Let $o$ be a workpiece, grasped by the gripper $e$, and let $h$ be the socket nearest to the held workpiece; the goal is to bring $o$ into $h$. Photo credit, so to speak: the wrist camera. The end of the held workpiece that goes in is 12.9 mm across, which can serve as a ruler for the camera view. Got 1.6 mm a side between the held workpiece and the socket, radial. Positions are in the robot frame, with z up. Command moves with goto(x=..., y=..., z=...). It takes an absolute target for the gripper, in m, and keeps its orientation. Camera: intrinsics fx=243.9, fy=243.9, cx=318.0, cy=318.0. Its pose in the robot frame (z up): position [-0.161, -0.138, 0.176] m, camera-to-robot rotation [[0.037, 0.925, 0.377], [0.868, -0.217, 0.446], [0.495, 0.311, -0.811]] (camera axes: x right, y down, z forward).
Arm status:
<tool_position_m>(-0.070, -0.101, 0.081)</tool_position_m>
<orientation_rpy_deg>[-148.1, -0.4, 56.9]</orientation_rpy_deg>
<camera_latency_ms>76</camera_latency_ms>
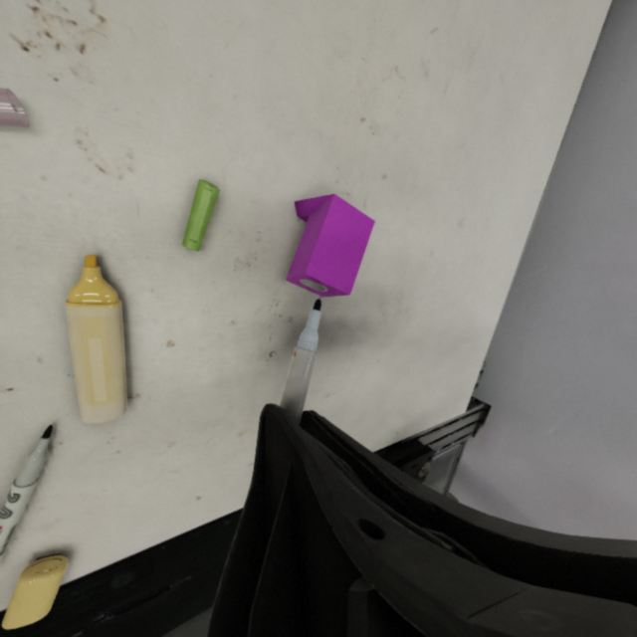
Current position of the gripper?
(-0.070, -0.101, 0.081)
